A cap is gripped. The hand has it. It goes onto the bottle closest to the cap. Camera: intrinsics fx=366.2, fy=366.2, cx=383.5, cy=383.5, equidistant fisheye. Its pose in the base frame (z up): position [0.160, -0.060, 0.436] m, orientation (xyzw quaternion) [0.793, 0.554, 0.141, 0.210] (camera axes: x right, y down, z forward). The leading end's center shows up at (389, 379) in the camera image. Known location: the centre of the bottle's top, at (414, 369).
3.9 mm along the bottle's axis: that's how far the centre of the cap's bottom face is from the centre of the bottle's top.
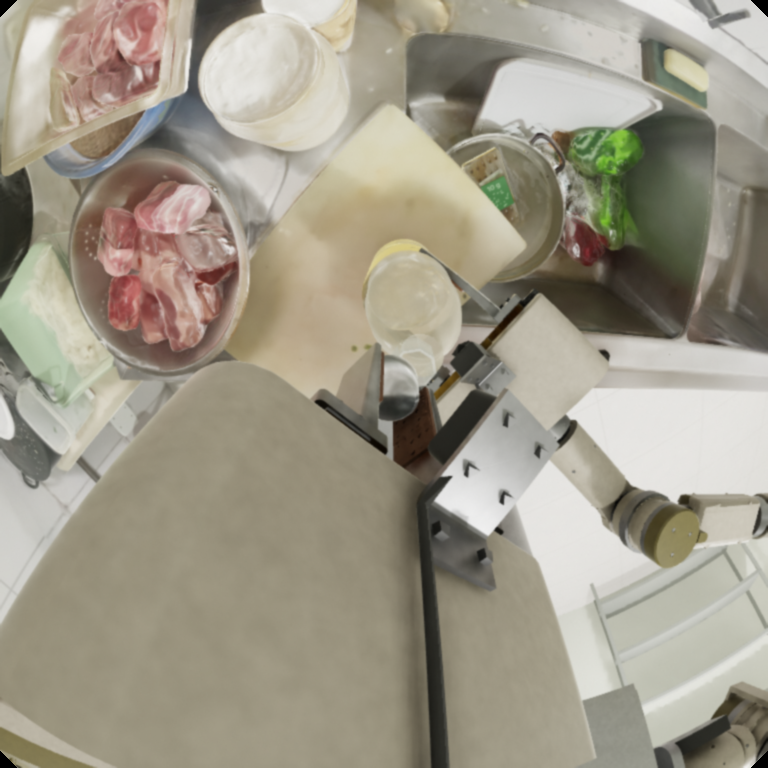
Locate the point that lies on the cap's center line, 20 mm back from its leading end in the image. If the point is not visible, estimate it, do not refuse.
(389, 399)
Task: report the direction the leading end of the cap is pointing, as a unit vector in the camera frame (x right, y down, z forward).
[0.02, -0.49, 0.87]
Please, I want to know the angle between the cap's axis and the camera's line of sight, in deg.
28.5°
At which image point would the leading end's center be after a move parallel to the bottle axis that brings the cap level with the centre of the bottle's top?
(389, 376)
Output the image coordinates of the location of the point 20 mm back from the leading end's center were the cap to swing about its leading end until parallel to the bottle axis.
(390, 399)
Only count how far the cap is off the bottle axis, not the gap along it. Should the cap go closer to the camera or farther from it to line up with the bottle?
Closer
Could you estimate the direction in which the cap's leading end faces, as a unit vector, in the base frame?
[0.01, 0.01, -1.00]
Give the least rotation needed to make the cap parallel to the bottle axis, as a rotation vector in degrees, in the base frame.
[-1, 0, 0]
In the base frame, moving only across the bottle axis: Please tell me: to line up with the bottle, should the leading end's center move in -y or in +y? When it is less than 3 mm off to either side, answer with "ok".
+y
